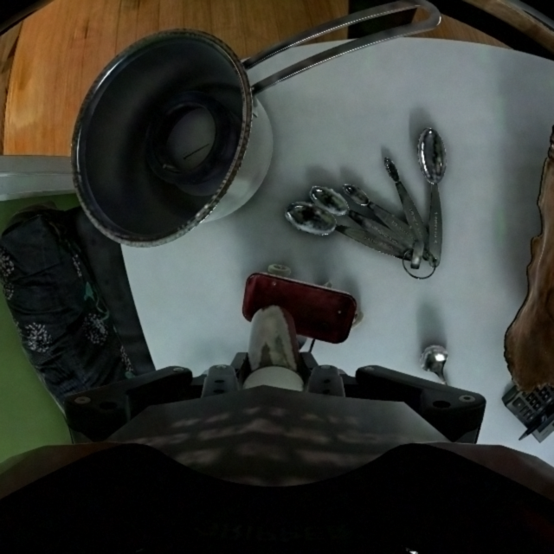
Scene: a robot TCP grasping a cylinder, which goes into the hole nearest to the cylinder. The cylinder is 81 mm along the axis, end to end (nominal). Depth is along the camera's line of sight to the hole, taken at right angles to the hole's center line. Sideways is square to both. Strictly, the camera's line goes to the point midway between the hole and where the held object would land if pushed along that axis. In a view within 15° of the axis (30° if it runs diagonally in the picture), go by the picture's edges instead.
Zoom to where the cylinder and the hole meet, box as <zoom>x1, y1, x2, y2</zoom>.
<zoom>150, 210, 380, 440</zoom>
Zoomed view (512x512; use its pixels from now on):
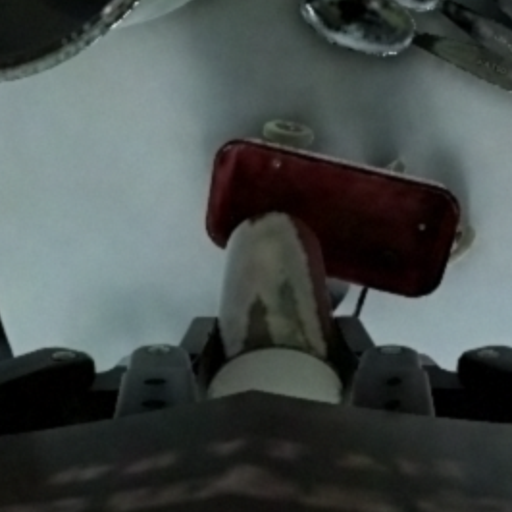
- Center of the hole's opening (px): (328, 222)
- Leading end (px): (273, 256)
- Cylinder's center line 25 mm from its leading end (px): (274, 290)
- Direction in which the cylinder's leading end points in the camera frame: [-0.02, -0.26, 0.97]
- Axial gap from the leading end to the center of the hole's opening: 34.2 mm
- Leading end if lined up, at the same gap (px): (313, 260)
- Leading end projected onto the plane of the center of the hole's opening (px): (293, 219)

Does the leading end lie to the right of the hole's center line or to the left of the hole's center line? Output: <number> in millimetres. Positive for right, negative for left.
-12.7

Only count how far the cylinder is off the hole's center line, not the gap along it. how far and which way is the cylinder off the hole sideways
12.7 mm left

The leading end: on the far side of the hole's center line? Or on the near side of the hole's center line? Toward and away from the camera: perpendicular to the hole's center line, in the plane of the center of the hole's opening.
Far side

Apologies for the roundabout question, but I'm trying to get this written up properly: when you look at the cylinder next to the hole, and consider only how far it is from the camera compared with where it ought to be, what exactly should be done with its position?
Move it closer to the camera

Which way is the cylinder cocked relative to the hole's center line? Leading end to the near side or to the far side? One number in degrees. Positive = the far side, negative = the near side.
+6.2

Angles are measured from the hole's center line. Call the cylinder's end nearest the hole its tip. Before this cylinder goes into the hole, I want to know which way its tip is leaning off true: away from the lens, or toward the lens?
Away from the lens
